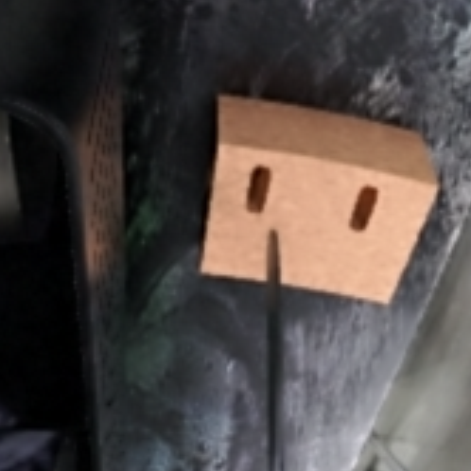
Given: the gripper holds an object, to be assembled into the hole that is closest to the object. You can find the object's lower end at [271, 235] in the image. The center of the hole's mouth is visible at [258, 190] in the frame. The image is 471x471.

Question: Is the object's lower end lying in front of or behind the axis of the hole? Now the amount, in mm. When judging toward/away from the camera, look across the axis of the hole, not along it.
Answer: 1.3 mm in front
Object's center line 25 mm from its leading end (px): [273, 283]
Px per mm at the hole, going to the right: 3.0
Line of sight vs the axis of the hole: 34.3°
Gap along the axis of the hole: 29.1 mm
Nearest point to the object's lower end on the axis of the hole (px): [260, 238]
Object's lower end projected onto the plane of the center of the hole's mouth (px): [267, 187]
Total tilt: 0.5°
